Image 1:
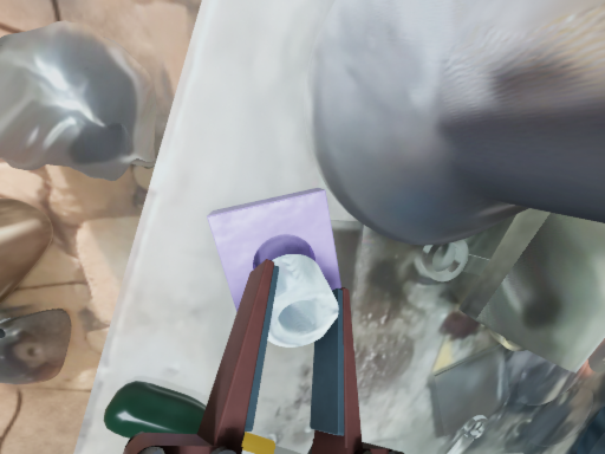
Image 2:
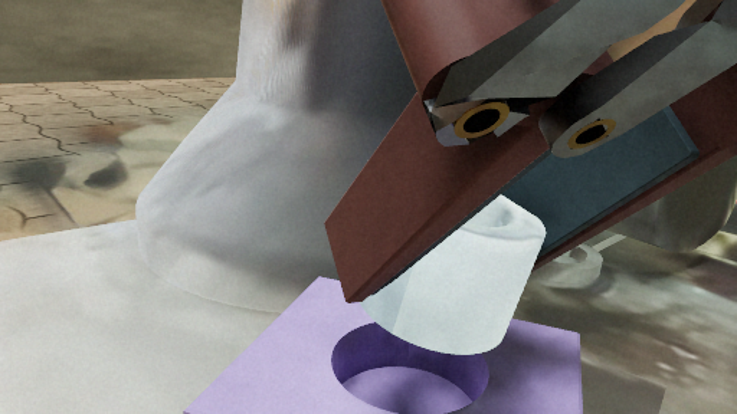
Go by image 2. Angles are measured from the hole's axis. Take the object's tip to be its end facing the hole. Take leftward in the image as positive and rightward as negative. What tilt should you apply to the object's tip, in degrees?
-11°
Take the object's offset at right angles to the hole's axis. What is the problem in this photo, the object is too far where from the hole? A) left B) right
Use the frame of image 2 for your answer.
B
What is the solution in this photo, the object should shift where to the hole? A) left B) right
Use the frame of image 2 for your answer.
A
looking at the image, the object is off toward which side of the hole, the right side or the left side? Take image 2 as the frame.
the right side
